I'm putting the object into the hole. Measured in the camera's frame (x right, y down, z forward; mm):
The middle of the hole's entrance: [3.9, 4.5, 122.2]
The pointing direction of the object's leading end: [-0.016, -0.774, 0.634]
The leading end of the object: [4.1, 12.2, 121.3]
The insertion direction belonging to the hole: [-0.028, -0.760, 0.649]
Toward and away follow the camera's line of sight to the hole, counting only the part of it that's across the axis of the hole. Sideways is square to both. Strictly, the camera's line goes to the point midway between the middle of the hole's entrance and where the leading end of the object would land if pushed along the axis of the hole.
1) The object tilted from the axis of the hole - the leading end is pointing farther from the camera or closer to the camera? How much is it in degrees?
Closer, 1°

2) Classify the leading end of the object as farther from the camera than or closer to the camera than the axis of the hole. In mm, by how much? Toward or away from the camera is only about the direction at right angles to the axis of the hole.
Farther, 4 mm

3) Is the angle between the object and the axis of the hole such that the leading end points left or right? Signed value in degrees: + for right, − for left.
+1
